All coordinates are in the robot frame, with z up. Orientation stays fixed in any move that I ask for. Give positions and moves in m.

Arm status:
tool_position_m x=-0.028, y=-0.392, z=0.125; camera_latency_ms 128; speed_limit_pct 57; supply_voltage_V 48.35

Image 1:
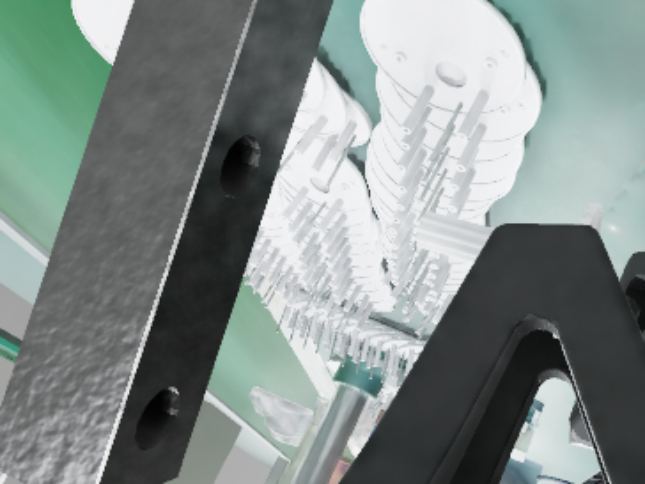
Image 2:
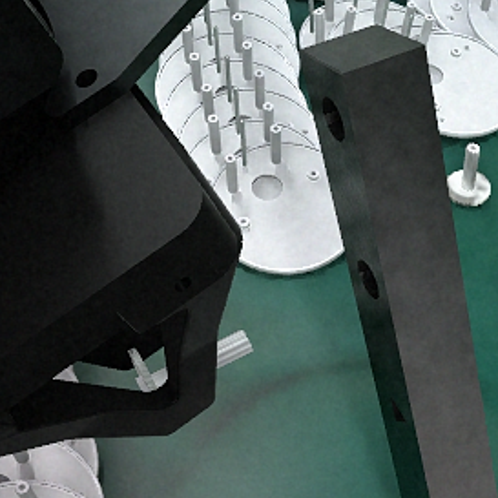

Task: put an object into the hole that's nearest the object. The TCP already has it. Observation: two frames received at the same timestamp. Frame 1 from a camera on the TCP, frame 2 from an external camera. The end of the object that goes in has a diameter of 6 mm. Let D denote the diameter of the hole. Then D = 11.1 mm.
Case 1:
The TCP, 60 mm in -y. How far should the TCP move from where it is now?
x=0.000, y=-0.060, z=0.000

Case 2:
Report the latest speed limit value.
57%
